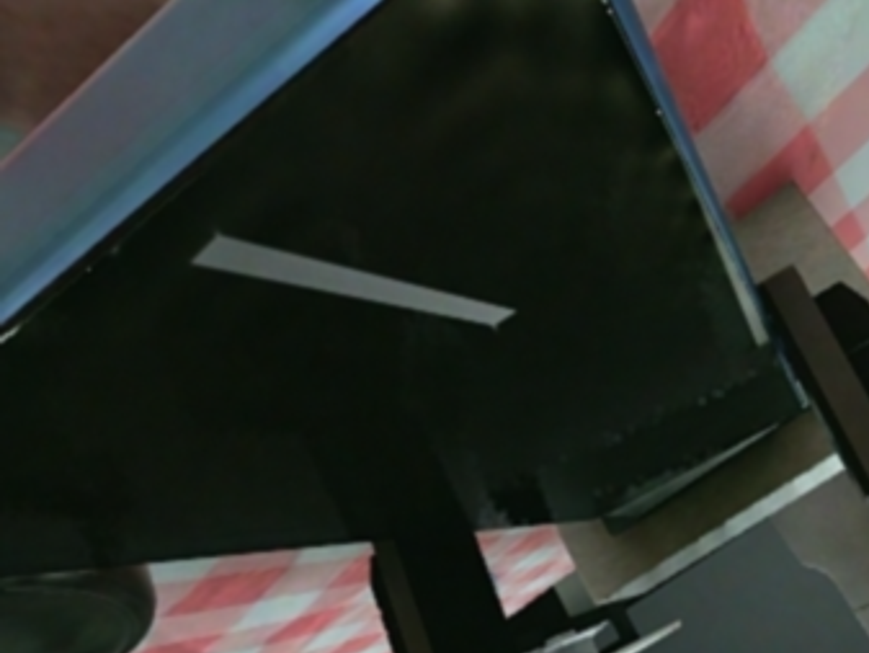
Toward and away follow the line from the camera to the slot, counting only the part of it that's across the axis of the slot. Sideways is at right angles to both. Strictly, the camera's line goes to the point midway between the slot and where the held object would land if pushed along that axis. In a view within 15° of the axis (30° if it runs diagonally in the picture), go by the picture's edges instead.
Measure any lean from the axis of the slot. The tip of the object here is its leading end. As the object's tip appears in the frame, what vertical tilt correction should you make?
Tip tilted down
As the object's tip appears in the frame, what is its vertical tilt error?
Tip tilted up
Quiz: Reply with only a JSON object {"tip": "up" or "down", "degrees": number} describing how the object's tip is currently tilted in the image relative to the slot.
{"tip": "up", "degrees": 3}
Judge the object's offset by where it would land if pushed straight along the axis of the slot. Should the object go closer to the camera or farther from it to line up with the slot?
Closer
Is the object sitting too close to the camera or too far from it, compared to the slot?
Too far
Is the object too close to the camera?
No.
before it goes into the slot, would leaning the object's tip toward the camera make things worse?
no
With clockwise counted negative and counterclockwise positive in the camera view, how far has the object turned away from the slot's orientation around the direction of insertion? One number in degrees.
-6°
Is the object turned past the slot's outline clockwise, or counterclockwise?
clockwise
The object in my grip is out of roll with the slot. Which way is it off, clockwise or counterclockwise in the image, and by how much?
Clockwise, by 6°.
